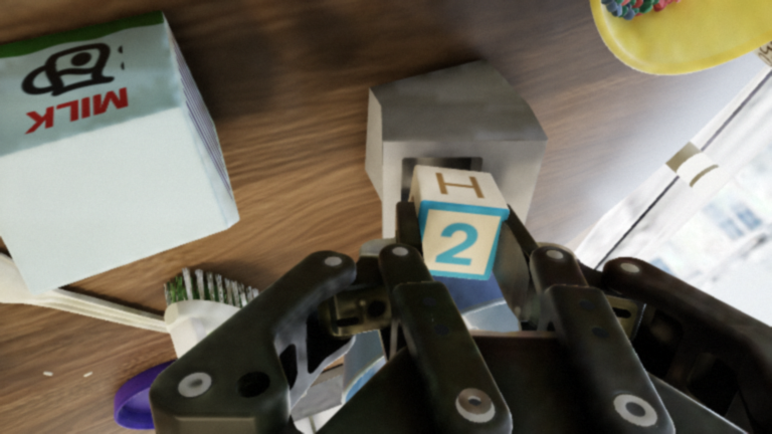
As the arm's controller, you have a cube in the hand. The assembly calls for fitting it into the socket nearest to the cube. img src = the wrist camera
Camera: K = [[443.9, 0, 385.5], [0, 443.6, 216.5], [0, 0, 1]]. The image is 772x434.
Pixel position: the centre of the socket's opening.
(439, 189)
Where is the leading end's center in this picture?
(445, 202)
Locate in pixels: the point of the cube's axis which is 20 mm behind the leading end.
(452, 227)
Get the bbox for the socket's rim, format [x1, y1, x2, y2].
[400, 156, 483, 219]
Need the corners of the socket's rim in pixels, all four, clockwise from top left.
(402, 157), (483, 156), (472, 218), (400, 219)
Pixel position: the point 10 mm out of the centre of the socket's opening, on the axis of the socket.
(442, 204)
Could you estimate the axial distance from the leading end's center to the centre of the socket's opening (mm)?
9.2 mm
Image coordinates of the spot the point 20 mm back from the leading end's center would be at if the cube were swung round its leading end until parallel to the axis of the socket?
(452, 235)
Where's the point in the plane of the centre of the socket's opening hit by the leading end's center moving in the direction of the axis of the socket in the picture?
(442, 188)
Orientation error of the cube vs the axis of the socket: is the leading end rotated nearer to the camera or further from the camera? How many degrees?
Further, 11°
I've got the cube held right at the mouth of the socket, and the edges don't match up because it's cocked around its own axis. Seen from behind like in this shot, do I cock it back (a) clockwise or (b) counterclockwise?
b
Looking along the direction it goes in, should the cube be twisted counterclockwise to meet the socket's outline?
Yes.
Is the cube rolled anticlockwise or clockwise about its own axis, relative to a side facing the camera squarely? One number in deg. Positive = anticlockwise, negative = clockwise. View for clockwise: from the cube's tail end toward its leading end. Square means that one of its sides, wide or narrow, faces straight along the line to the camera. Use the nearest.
-25
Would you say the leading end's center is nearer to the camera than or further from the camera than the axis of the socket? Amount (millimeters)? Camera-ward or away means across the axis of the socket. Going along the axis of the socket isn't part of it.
Nearer, 0.4 mm
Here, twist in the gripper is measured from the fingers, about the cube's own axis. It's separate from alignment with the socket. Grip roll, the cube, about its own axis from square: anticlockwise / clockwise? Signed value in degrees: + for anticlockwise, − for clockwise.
-5
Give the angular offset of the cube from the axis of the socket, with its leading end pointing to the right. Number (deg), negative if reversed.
-2
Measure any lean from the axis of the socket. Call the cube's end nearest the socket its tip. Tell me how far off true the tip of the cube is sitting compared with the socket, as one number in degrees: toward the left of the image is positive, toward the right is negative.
2°
